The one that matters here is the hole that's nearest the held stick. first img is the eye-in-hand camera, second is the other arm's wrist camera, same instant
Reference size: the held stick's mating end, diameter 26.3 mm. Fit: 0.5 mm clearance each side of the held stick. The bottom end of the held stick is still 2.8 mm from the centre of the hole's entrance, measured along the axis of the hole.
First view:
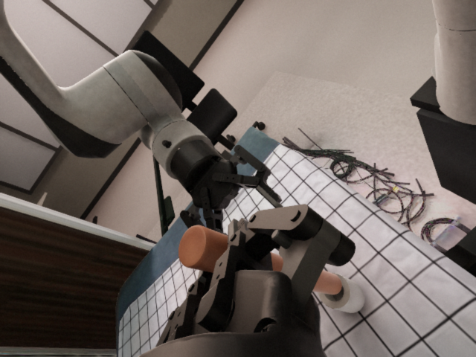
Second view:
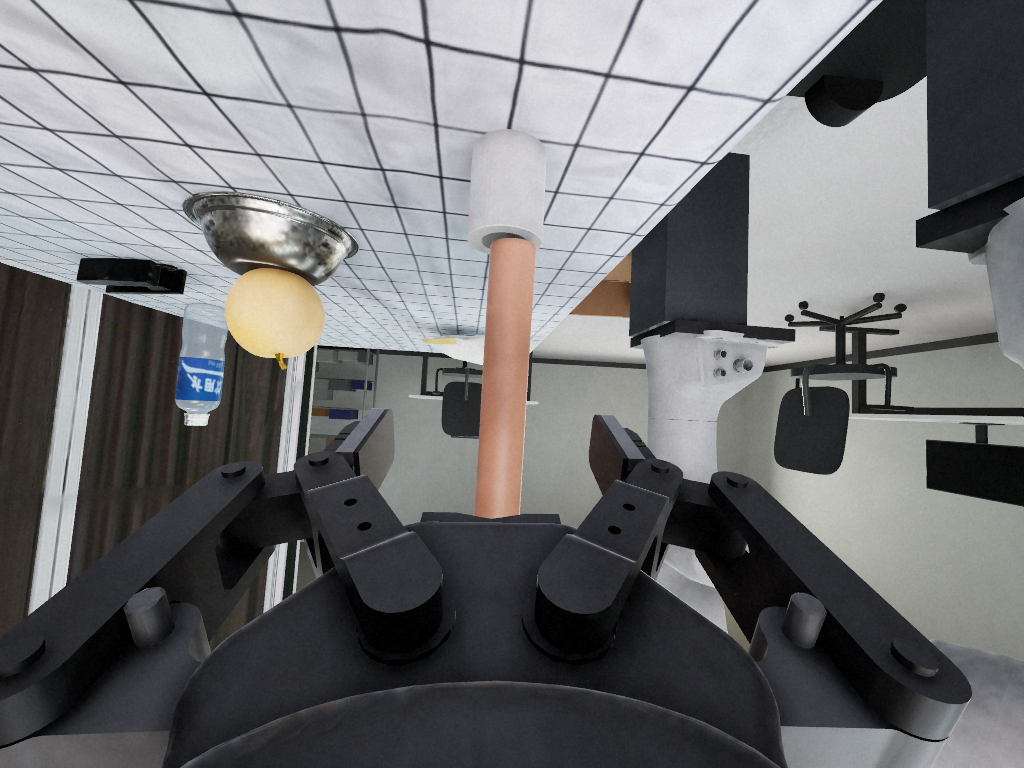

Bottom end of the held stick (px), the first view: (332, 283)
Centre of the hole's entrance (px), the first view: (333, 290)
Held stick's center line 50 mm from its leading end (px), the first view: (317, 279)
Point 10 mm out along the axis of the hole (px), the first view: (330, 288)
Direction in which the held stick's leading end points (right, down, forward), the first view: [0.62, 0.40, 0.68]
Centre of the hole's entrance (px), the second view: (504, 242)
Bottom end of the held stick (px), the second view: (513, 244)
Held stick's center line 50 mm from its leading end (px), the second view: (508, 333)
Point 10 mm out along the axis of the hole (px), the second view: (503, 259)
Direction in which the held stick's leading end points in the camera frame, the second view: [0.06, -1.00, -0.03]
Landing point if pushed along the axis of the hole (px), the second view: (513, 239)
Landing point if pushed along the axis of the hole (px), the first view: (333, 284)

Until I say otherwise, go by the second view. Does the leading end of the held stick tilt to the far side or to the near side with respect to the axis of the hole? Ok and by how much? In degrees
Near side, 5.3 degrees

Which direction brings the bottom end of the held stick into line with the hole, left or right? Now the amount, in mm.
Left, 5 mm

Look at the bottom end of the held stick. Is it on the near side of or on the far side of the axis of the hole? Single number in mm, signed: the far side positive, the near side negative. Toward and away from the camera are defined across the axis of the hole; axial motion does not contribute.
-5

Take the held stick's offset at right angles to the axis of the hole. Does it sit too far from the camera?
No.

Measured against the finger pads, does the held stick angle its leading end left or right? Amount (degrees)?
Left, 0.3 degrees
